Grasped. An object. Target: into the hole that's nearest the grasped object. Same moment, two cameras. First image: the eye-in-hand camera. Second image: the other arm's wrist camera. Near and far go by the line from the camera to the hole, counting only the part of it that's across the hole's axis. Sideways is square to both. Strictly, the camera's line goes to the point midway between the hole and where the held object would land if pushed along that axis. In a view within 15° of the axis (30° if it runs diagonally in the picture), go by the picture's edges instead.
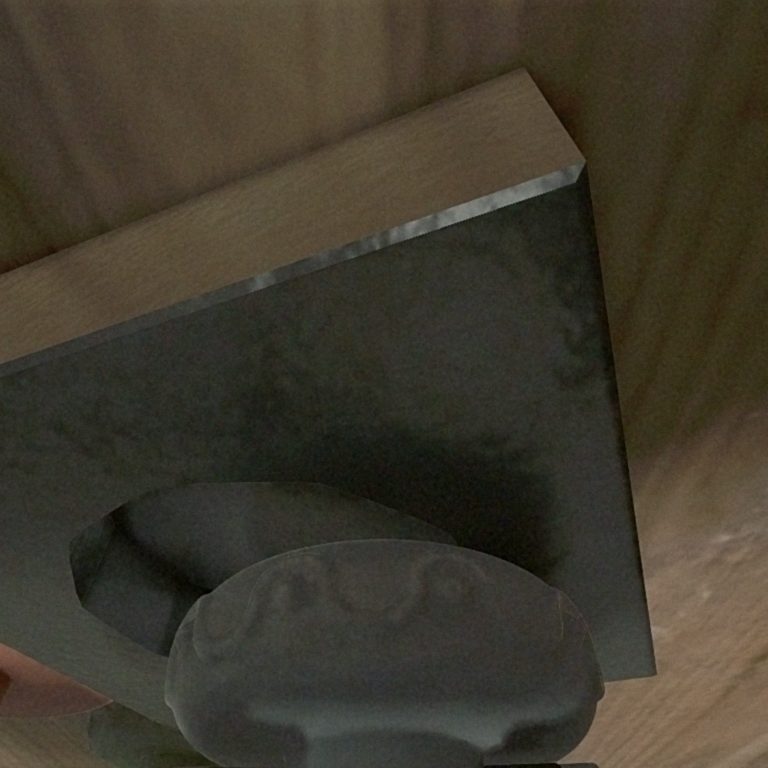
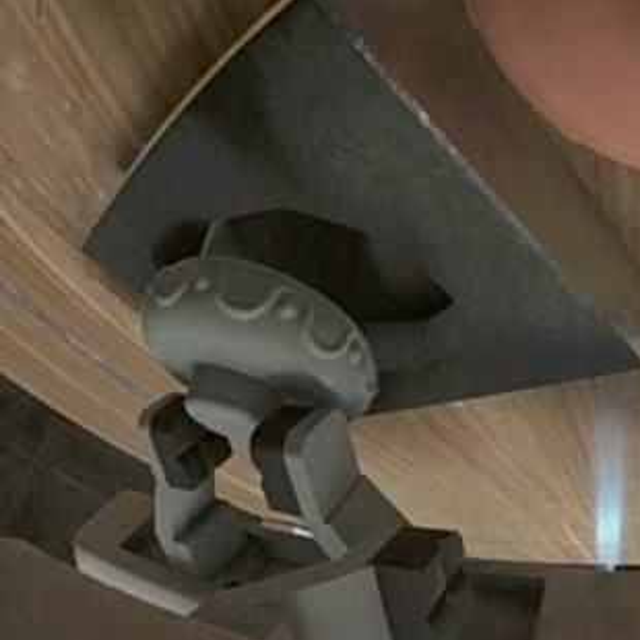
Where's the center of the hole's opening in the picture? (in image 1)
[281, 603]
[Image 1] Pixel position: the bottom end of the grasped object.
[384, 626]
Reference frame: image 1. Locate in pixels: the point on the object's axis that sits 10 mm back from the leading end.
[384, 694]
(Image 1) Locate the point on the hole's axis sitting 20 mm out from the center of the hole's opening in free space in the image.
[260, 743]
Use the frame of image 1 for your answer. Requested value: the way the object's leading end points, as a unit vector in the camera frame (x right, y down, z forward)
[0.00, -0.68, 0.73]
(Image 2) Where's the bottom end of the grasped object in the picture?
[266, 322]
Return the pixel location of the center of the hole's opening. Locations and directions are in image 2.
[324, 306]
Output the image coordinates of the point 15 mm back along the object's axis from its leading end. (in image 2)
[247, 379]
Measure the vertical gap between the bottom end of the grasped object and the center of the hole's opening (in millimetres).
3.7
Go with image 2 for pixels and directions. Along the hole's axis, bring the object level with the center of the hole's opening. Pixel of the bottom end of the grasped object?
[271, 309]
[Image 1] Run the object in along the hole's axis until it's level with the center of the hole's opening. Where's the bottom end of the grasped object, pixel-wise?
[384, 603]
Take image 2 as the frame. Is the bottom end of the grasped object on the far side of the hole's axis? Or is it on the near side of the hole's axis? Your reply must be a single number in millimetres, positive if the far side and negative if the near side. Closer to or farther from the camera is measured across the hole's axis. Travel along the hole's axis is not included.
11.8
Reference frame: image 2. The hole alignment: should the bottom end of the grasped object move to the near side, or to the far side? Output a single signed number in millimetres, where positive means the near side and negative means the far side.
11.8
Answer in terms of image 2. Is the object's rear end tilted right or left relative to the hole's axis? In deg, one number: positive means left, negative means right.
1
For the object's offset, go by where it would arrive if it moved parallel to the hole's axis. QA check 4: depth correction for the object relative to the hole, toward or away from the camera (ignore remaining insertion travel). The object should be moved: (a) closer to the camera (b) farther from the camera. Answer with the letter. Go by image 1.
b
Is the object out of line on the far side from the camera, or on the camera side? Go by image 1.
On the camera side, 2.0 mm.
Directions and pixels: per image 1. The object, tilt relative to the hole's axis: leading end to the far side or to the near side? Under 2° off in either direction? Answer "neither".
neither
